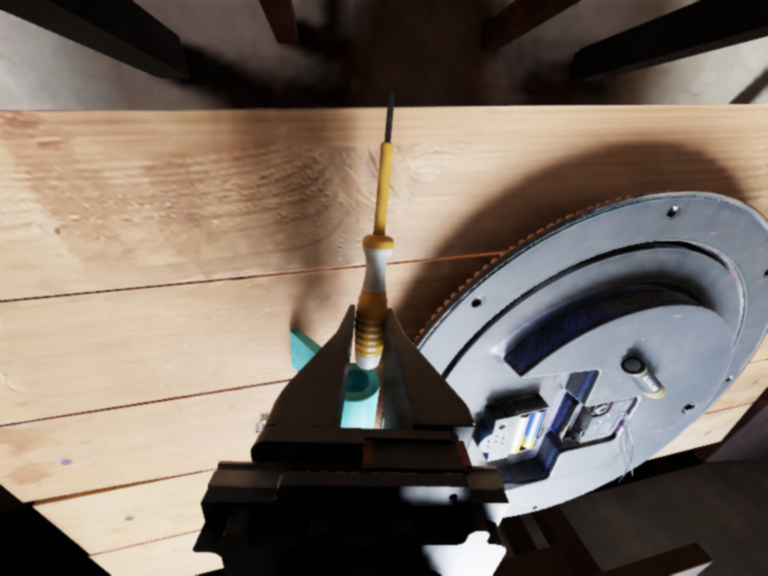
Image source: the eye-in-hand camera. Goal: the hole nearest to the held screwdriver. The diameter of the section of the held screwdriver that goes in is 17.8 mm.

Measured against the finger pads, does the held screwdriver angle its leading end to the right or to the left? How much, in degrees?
right, 1°
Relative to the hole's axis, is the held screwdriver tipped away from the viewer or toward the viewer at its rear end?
away
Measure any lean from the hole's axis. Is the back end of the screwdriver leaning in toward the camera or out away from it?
away
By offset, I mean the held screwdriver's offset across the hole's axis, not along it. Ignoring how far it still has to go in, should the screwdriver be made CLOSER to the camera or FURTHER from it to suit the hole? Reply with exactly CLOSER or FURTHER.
CLOSER
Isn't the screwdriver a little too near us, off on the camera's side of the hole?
No
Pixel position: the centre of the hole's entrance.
[354, 380]
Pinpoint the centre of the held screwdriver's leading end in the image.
[366, 364]
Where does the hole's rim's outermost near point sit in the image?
[352, 392]
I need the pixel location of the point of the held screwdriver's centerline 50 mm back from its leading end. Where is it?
[374, 284]
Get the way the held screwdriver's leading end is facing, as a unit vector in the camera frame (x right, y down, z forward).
[-0.10, 0.95, 0.29]
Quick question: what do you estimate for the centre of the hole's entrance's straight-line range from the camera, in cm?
17.2 cm
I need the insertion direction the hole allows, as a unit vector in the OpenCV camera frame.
[-0.11, 0.90, 0.43]
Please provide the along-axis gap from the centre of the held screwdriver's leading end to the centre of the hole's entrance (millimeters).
9.0 mm
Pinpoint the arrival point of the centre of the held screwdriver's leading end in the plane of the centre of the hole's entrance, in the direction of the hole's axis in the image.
[365, 376]
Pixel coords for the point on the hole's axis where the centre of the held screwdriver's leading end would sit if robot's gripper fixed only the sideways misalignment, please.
[355, 368]
